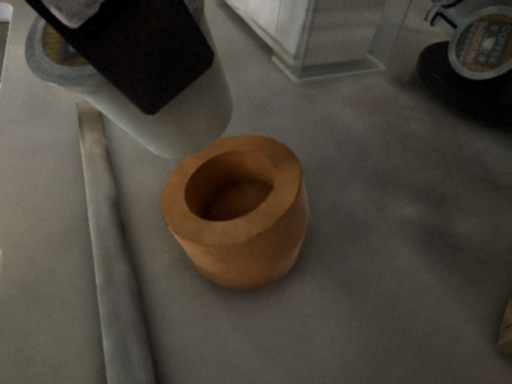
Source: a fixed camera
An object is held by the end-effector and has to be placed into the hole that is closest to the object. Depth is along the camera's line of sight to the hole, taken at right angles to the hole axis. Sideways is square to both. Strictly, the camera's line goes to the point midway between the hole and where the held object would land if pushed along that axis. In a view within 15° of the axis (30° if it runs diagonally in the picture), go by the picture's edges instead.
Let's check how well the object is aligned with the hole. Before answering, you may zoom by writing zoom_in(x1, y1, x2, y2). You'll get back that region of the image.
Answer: zoom_in(80, 30, 340, 290)
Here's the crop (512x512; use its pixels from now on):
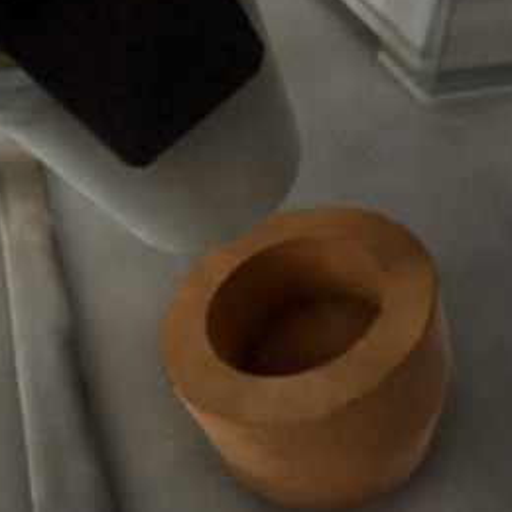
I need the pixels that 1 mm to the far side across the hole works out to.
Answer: 3.1
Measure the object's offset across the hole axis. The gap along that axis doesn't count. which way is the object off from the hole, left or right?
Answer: left
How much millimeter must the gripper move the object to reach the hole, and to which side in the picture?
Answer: 4.0 mm to the right
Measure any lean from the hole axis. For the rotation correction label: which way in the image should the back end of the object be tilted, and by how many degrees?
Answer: Right, 6.8°
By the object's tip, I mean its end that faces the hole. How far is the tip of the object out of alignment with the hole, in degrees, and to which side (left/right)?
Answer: 6.8 degrees, right
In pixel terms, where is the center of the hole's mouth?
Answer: (293, 300)
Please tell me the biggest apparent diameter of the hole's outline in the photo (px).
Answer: 187
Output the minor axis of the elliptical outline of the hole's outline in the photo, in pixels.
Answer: 129
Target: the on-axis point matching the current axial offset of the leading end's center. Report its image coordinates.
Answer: (237, 174)
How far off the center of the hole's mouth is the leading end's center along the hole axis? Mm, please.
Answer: 35.1 mm
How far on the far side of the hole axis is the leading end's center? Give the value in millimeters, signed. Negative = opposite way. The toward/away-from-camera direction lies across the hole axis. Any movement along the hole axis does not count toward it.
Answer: +4.6
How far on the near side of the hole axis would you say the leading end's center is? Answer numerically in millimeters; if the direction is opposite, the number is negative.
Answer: -4.6
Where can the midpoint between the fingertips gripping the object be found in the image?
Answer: (118, 32)
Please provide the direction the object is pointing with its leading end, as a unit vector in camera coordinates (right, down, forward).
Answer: [0.26, 0.42, 0.87]
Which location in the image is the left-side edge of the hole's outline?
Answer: (207, 339)
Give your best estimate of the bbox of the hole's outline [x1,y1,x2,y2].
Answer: [206, 236, 384, 376]
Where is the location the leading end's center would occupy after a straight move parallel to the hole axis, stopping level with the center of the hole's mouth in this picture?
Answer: (271, 295)
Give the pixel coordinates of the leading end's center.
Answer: (211, 170)
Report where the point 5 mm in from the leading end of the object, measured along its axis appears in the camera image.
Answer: (199, 153)
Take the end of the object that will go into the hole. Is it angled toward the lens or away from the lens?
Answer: Away from the lens
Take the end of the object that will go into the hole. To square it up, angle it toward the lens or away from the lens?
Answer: Toward the lens
